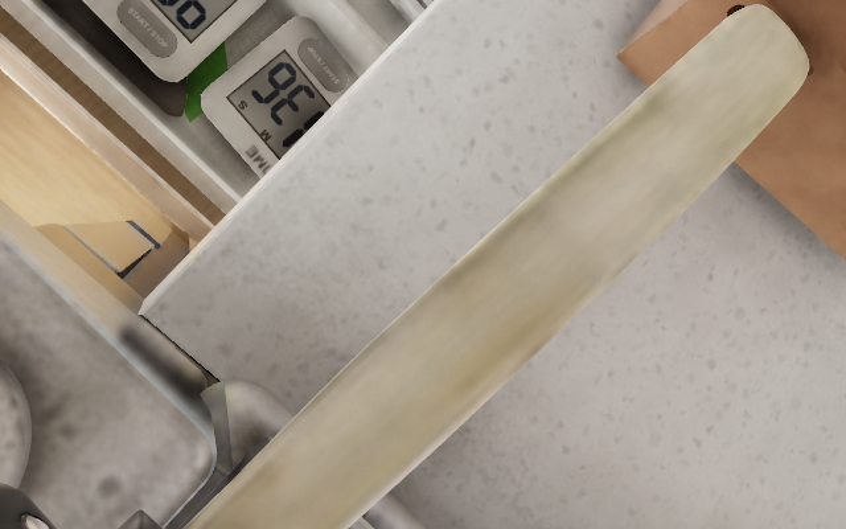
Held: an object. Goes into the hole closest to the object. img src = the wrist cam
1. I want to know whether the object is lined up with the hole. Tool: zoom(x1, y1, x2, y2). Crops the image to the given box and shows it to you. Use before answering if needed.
zoom(376, 0, 846, 470)
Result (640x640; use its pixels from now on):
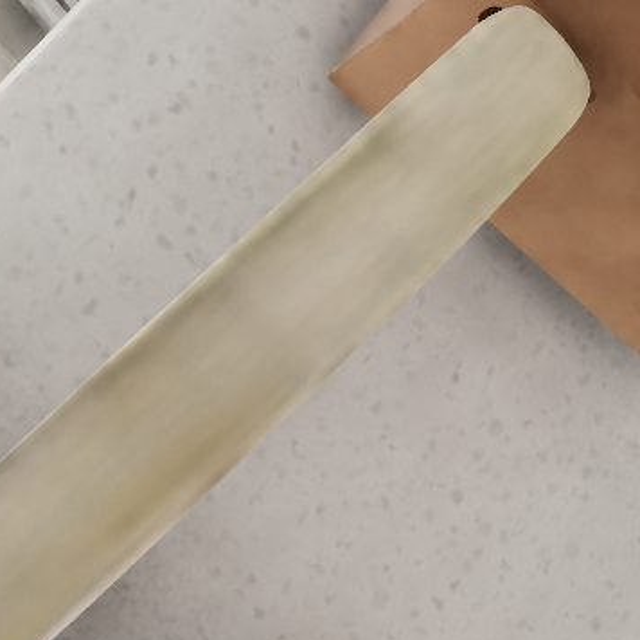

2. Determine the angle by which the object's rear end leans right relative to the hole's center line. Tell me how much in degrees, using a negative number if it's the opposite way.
-7

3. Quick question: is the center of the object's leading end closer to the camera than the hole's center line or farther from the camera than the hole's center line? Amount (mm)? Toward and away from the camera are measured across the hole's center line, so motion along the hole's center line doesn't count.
16.5 mm closer

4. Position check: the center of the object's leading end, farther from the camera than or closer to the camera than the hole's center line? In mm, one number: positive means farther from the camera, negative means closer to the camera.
-16.5

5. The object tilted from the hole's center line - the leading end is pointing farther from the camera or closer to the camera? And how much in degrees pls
8 degrees farther

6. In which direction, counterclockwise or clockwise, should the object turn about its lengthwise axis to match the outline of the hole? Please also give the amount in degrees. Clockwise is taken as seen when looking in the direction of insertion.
0 degrees

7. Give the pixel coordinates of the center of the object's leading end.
(557, 43)

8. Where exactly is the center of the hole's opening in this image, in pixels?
(536, 57)

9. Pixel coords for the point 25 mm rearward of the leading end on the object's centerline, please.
(460, 136)

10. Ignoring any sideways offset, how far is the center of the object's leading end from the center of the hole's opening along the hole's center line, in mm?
6.3 mm

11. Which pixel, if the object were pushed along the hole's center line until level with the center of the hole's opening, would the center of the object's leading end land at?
(579, 14)
